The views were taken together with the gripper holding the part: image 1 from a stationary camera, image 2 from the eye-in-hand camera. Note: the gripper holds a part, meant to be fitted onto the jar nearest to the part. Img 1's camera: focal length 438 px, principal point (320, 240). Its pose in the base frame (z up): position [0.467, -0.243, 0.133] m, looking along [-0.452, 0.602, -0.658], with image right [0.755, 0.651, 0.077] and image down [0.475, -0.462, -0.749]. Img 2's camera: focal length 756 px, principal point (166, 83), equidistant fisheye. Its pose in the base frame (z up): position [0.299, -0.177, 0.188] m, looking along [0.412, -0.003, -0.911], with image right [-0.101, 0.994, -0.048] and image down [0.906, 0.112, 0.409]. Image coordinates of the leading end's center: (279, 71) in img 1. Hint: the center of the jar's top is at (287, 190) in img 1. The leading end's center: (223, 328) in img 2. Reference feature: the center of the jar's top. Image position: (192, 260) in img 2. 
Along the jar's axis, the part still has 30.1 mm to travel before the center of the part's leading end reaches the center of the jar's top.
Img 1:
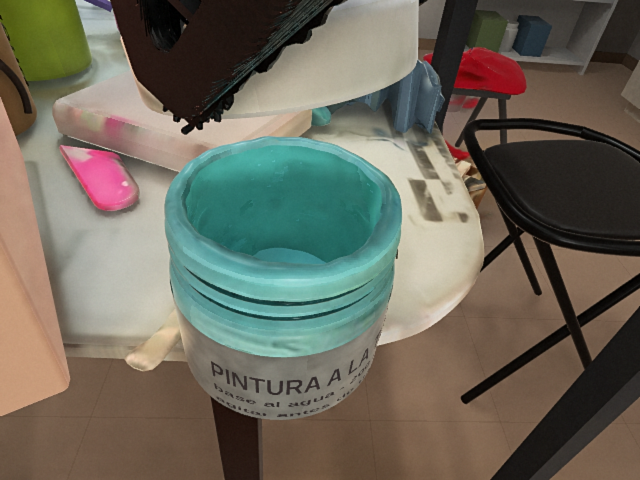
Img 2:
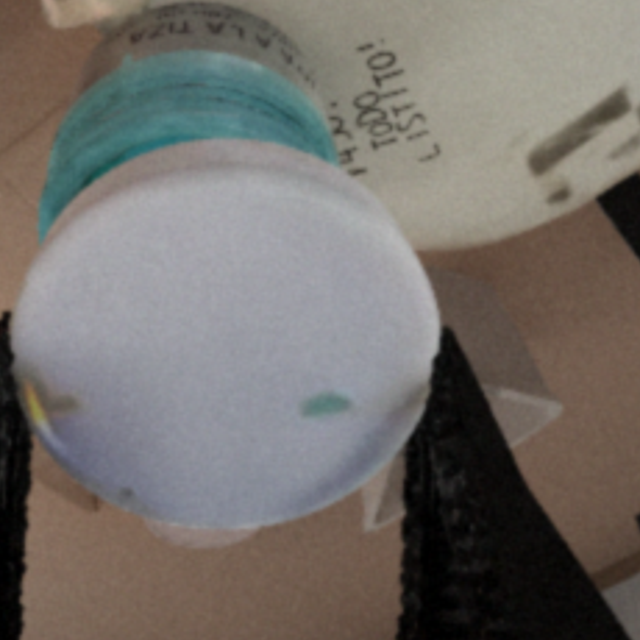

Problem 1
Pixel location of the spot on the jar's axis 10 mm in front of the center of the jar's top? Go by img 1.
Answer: (288, 160)
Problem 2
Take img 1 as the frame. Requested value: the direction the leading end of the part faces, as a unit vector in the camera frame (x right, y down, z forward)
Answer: [0.11, 0.82, 0.56]
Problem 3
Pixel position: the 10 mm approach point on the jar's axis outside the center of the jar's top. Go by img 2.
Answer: (191, 290)
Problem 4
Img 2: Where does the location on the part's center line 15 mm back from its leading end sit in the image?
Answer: (224, 375)
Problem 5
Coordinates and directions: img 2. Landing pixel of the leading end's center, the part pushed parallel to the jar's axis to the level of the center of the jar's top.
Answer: (221, 229)
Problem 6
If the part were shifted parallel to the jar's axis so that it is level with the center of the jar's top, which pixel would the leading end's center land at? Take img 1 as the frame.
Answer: (278, 172)
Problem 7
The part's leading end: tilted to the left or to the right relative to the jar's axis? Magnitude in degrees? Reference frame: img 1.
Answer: right, 11°
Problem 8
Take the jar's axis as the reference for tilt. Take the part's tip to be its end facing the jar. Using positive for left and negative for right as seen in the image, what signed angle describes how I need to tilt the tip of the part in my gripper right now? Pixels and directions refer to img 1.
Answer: 11°
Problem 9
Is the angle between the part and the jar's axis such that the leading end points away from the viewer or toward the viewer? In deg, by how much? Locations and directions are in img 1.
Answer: toward, 8°
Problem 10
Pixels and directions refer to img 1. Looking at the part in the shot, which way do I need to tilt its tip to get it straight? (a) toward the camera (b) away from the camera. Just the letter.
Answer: b
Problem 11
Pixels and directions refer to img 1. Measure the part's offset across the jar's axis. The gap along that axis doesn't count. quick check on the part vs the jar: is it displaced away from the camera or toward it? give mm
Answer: away from the camera, 9.7 mm
